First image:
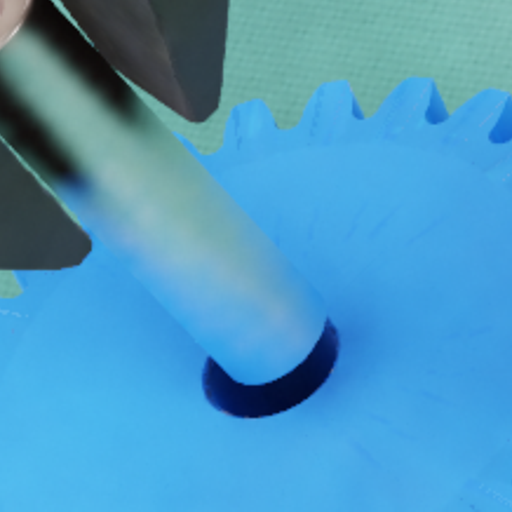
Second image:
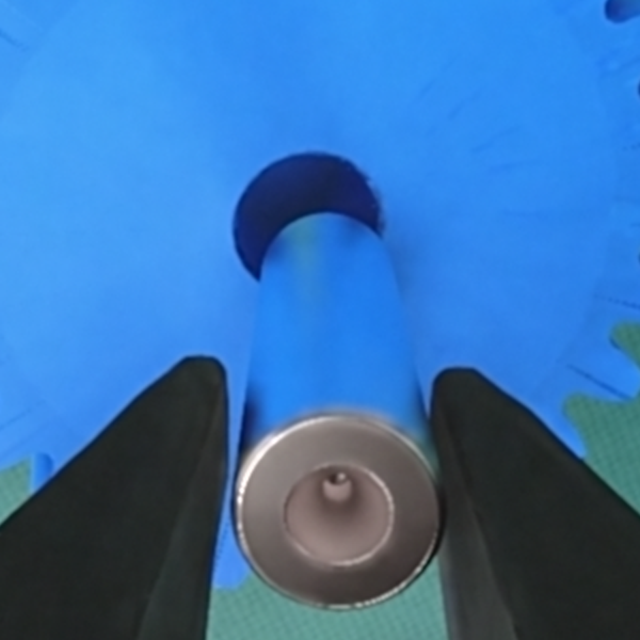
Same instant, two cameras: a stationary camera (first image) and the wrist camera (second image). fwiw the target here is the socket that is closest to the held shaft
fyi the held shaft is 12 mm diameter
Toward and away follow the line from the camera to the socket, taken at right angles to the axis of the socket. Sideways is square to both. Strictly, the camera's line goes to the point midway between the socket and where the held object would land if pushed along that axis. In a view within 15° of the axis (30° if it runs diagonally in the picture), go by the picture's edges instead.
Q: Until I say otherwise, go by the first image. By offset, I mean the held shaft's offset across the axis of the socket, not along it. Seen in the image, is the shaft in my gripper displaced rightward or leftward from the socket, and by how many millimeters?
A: Rightward, 2 mm
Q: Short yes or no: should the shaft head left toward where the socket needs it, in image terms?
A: Yes
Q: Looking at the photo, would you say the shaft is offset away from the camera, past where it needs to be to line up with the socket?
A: No
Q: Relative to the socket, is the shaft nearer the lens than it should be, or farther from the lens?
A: Nearer
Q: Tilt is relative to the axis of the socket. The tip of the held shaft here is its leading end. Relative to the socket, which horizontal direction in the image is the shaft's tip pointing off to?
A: Right
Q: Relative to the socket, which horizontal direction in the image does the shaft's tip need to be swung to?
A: Left
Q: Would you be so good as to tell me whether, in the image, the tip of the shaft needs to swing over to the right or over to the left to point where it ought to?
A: It needs to swing 13° over to the left.
